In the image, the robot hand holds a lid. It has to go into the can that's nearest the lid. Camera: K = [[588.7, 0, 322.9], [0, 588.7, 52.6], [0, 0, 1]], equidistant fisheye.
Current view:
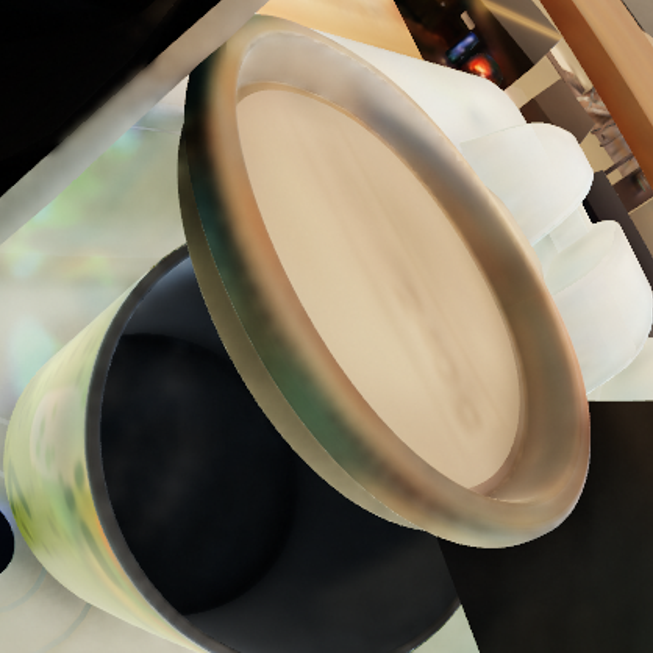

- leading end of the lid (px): x=385, y=277
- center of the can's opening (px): x=337, y=439
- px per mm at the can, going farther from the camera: 6.3
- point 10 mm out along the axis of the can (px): x=392, y=424
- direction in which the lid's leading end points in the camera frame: [-0.72, 0.63, 0.31]
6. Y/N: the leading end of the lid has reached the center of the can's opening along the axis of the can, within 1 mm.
no
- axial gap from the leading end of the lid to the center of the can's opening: 15.0 mm
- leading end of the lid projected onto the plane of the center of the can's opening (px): x=309, y=319
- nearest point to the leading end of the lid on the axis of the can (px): x=424, y=414
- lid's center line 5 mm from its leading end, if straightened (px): x=415, y=260
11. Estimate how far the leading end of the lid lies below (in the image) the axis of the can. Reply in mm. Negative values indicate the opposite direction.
-16.1
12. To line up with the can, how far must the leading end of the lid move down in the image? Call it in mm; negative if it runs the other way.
16.1
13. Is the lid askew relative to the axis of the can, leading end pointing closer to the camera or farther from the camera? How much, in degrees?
14 degrees closer
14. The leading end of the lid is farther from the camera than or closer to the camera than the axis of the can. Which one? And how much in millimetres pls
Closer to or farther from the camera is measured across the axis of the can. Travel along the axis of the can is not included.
3.7 mm farther
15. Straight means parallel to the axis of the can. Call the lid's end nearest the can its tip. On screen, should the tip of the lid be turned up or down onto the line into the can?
up
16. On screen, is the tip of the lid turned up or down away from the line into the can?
down
